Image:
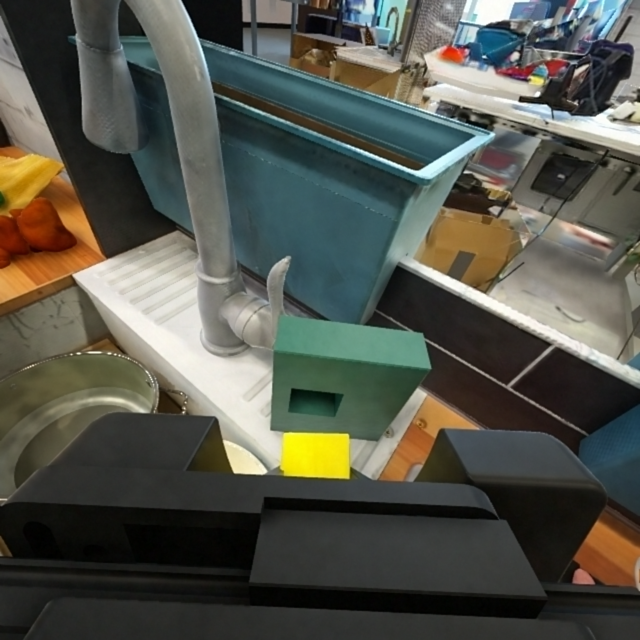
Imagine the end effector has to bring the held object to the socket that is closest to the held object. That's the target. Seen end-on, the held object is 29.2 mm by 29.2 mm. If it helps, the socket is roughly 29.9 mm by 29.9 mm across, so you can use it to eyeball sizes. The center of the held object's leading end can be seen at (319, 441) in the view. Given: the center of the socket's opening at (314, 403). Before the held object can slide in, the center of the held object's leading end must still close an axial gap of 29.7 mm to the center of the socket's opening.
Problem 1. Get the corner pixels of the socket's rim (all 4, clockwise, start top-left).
(291, 388), (344, 394), (334, 417), (287, 412)
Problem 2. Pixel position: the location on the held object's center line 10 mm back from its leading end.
(318, 463)
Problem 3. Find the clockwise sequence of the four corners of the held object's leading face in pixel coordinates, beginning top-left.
(283, 432), (348, 433), (349, 448), (294, 447)
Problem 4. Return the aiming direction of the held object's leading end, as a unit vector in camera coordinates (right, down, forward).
[0.04, -0.82, 0.57]
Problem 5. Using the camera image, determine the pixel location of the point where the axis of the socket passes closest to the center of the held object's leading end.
(311, 455)
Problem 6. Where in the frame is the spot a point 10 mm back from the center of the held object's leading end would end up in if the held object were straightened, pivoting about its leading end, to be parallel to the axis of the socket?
(318, 462)
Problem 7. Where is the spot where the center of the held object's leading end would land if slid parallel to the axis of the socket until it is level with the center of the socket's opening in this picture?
(321, 386)
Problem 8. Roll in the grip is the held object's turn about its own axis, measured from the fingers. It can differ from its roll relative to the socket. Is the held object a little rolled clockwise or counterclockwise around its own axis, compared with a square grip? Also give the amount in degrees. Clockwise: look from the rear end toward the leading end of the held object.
counterclockwise, 7 deg
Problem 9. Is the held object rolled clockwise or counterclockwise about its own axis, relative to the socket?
counterclockwise
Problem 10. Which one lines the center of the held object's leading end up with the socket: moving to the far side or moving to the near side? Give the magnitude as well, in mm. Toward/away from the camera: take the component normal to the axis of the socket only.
far side, 19.5 mm
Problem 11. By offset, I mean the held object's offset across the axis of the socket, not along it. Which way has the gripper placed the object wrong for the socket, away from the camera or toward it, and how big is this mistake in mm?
Toward the camera, 19.5 mm.
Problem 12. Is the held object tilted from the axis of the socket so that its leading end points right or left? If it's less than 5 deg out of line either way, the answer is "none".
none
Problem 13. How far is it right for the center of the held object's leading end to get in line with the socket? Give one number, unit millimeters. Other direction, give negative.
-3.6
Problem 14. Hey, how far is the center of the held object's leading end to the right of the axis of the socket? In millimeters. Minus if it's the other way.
3.6
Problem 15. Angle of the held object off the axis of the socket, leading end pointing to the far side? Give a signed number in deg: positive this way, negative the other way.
-9
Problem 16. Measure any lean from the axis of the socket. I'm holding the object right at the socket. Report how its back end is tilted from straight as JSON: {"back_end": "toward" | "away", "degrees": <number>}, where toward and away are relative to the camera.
{"back_end": "away", "degrees": 9}
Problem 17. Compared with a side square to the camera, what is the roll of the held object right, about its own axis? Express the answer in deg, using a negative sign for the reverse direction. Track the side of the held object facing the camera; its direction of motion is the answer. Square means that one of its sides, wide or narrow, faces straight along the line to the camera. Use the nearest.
-6
